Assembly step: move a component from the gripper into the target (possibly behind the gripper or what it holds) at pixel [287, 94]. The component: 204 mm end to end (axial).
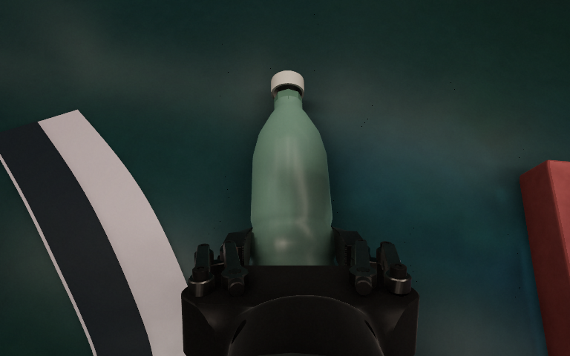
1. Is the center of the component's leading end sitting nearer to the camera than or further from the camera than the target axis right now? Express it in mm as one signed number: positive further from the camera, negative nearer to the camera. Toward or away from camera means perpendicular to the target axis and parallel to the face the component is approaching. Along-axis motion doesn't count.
0.4
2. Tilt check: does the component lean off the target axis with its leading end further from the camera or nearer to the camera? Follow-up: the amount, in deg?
4.6 degrees further
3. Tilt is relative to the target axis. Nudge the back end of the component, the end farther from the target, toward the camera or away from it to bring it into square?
Away from it
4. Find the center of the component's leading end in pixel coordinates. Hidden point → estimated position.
(288,98)
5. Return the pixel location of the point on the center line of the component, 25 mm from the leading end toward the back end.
(288,120)
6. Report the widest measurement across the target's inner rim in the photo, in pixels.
29
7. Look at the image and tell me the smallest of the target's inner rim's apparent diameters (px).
18
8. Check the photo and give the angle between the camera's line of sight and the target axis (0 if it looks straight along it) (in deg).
52.1
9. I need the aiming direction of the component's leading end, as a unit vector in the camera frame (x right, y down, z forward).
[-0.02, -0.89, 0.46]
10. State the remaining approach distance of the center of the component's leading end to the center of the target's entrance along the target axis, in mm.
4.7 mm
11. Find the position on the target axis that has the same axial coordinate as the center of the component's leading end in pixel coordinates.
(287,98)
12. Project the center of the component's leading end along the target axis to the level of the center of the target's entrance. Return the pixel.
(287,94)
